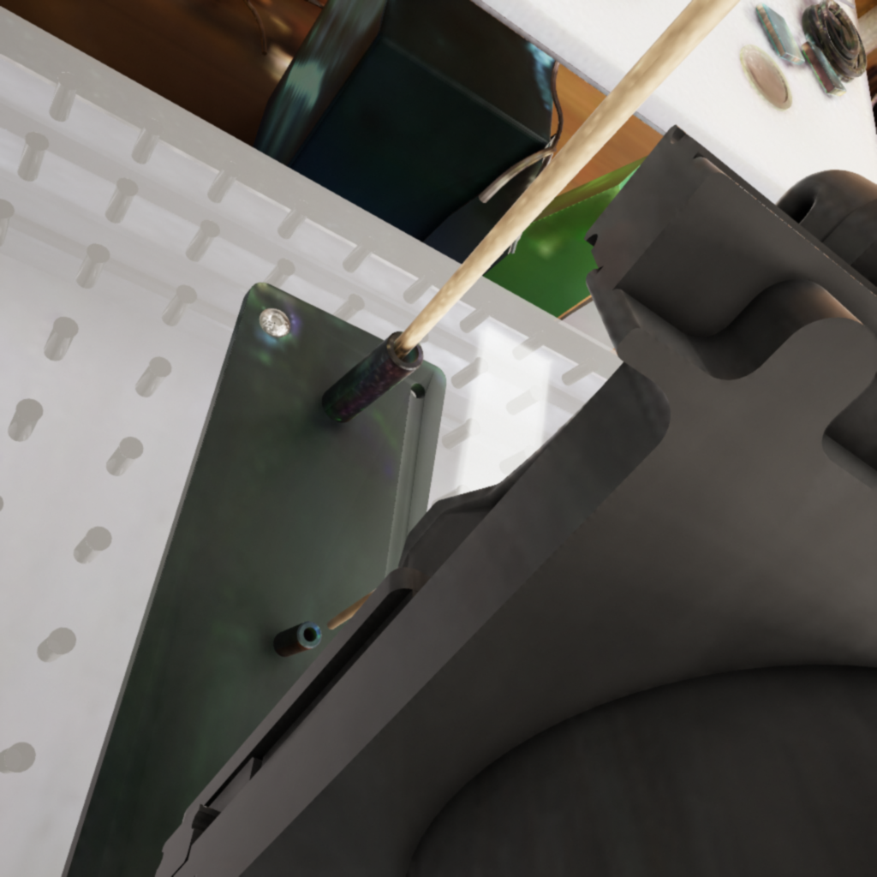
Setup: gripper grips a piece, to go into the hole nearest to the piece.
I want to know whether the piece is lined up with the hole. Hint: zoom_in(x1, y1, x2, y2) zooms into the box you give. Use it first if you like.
zoom_in(280, 570, 380, 670)
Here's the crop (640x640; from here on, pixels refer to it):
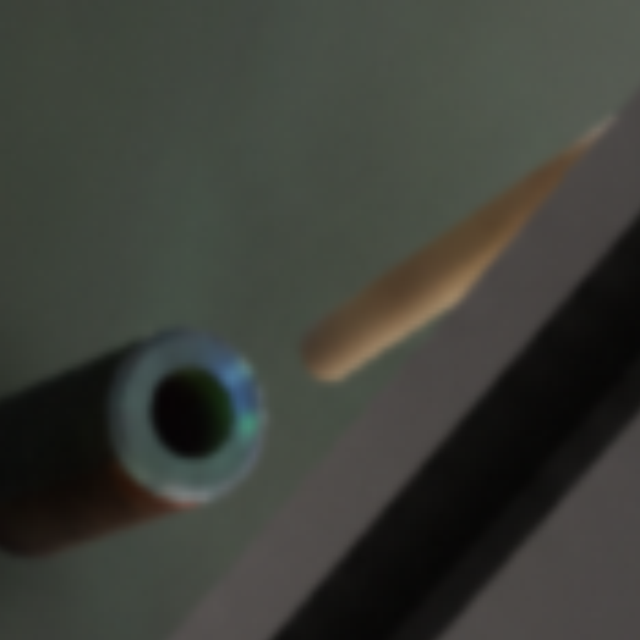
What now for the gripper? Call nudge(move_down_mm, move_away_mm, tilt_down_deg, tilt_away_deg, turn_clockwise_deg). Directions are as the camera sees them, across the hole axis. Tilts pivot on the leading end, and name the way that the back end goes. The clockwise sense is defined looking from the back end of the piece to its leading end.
nudge(0.3, -4.7, 6, -2, 0)
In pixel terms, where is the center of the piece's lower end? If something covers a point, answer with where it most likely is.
(323, 352)
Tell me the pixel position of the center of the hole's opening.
(191, 413)
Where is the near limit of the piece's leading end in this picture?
(298, 362)
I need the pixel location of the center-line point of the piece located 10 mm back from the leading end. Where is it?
(445, 270)
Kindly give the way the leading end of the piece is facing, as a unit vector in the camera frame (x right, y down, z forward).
[-0.53, 0.45, 0.71]
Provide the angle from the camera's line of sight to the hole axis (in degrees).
27°
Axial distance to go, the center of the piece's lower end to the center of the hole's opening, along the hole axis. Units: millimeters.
2.5 mm
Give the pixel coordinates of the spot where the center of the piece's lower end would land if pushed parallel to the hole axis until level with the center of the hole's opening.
(293, 364)
